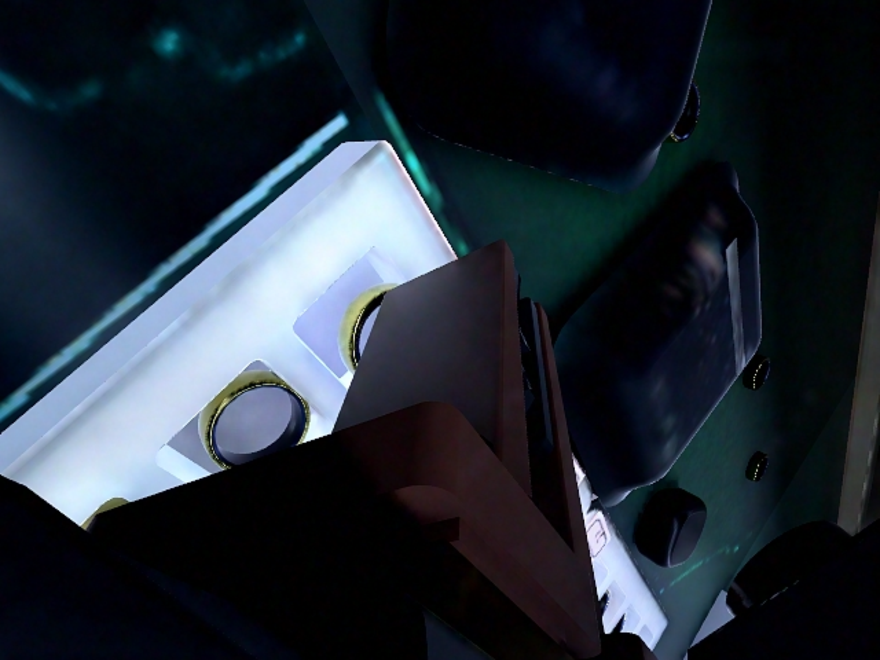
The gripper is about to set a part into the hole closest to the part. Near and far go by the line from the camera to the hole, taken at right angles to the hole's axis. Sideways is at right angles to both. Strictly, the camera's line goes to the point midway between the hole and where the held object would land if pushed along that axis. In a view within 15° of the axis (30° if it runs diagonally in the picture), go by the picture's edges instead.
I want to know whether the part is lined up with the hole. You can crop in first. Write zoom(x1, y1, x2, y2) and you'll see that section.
zoom(230, 180, 530, 480)
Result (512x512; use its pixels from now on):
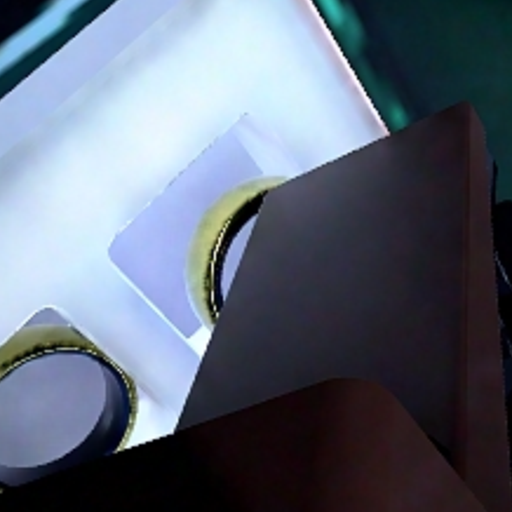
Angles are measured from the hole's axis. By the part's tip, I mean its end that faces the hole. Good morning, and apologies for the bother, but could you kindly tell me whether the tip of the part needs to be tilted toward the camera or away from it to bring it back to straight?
Toward
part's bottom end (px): (267, 261)
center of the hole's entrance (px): (238, 247)
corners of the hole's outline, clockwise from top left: (100, 251), (253, 105), (350, 243), (224, 378)
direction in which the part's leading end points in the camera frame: [-0.55, -0.23, 0.81]
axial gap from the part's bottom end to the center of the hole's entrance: 7.1 mm
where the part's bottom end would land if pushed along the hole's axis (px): (240, 247)
